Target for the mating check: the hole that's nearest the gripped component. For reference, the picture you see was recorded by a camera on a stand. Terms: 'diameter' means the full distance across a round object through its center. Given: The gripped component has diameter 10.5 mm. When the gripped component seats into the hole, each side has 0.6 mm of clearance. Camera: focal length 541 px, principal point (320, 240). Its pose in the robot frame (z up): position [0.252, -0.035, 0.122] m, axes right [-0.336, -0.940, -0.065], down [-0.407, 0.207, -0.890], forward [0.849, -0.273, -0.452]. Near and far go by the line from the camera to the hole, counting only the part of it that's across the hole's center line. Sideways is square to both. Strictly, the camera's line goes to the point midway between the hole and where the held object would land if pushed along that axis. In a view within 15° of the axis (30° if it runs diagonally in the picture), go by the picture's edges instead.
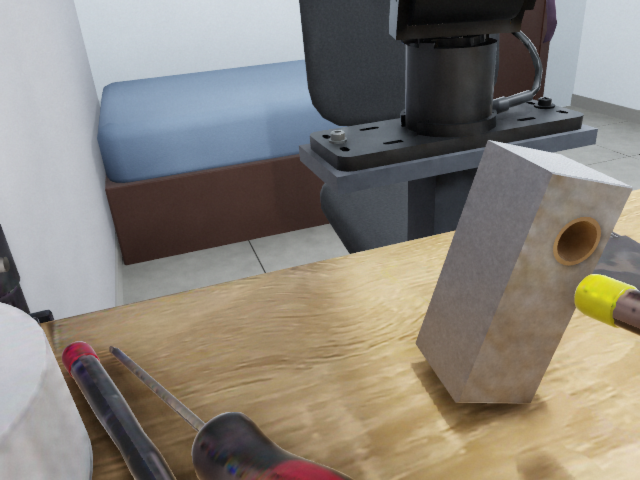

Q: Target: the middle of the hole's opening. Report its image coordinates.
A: (577, 241)

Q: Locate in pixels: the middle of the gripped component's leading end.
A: (584, 291)

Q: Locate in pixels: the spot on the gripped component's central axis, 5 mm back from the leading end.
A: (603, 298)

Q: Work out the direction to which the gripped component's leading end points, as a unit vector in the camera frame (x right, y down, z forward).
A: [-0.46, -0.26, 0.85]

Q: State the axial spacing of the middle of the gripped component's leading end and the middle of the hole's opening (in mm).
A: 12.2 mm

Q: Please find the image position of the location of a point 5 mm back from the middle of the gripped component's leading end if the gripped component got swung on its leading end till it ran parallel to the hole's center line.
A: (599, 302)

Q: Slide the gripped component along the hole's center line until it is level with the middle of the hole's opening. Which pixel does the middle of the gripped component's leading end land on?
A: (553, 268)

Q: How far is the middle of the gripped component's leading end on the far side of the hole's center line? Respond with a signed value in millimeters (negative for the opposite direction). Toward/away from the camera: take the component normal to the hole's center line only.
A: -0.5

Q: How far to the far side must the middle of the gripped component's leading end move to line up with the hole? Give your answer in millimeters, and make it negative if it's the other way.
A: 0.5

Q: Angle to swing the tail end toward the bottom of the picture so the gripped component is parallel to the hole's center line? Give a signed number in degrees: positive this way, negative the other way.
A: 14

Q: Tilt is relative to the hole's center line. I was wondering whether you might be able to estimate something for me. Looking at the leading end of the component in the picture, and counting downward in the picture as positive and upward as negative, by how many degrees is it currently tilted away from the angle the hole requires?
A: +14°

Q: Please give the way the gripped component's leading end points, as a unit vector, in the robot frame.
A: [0.98, 0.15, -0.12]

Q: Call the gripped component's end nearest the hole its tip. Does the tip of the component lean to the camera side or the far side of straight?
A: It leans to the camera side, by 6°.

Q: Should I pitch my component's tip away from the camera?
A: Yes.

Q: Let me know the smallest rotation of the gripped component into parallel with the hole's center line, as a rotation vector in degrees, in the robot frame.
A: [-1, -7, -14]

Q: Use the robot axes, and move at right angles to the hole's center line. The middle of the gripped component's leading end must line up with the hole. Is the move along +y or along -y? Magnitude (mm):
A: -y, 6.0 mm
